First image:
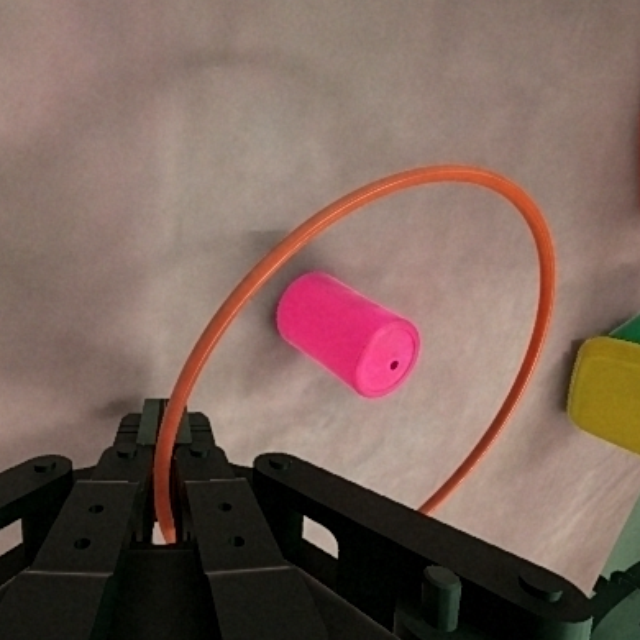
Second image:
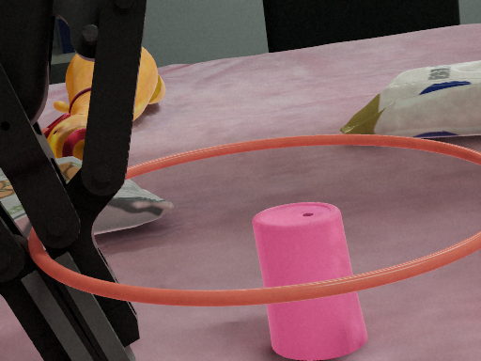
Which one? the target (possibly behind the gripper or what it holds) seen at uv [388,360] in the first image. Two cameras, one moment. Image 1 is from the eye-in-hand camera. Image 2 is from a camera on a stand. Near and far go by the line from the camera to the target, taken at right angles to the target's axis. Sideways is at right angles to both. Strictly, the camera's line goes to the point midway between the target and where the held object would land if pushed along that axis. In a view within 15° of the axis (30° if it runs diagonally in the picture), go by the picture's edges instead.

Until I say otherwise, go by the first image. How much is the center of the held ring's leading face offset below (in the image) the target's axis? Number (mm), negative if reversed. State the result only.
15
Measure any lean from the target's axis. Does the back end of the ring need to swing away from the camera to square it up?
No
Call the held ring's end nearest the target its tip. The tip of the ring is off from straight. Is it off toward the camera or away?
toward
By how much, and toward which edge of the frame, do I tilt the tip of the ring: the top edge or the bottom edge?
3° toward the bottom edge
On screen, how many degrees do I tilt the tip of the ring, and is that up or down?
3°, down
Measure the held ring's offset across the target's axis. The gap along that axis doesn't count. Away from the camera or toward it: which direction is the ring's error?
Toward the camera.
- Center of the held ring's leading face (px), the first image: [374, 410]
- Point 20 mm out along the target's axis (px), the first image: [445, 392]
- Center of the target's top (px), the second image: [295, 213]
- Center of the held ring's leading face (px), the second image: [274, 209]
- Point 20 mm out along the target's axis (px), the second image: [288, 151]
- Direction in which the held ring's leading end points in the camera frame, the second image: [0.11, 0.95, 0.28]
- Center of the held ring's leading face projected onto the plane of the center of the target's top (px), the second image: [276, 228]
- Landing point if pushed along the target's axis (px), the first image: [359, 400]
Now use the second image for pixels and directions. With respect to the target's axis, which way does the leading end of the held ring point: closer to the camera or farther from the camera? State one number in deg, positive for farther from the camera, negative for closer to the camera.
3
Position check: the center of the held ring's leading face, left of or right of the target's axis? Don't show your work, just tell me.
Left
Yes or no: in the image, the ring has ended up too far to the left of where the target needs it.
Yes
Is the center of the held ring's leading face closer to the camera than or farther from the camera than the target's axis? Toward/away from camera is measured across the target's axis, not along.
Closer
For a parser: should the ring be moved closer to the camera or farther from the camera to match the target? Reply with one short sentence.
It should be moved farther from the camera.
